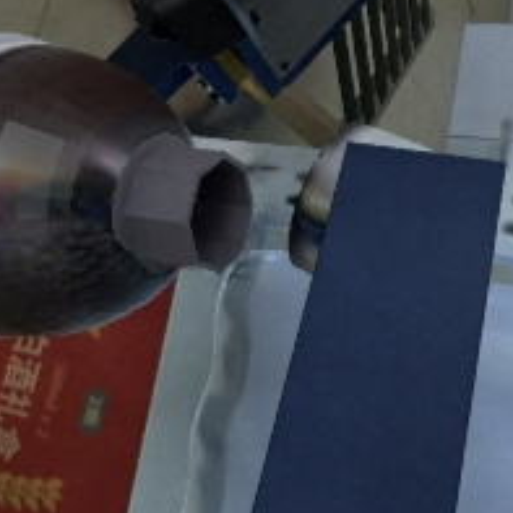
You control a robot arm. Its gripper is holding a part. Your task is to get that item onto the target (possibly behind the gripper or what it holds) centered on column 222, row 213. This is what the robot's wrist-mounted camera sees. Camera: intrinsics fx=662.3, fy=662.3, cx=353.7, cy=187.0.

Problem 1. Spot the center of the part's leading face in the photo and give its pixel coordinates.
[331, 196]

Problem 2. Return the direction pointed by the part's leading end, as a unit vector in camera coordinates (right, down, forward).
[-0.87, -0.37, 0.33]

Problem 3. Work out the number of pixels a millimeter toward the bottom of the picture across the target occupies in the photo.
4.7

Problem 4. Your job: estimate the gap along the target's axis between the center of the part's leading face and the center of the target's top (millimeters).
24

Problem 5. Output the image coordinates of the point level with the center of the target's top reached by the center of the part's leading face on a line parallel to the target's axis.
[228, 184]

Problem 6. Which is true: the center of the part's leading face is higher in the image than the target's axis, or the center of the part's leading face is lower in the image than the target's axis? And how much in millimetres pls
6 mm higher

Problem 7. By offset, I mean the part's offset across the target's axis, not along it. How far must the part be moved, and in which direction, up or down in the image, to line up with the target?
6 mm down

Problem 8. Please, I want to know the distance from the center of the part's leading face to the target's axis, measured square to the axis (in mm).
6
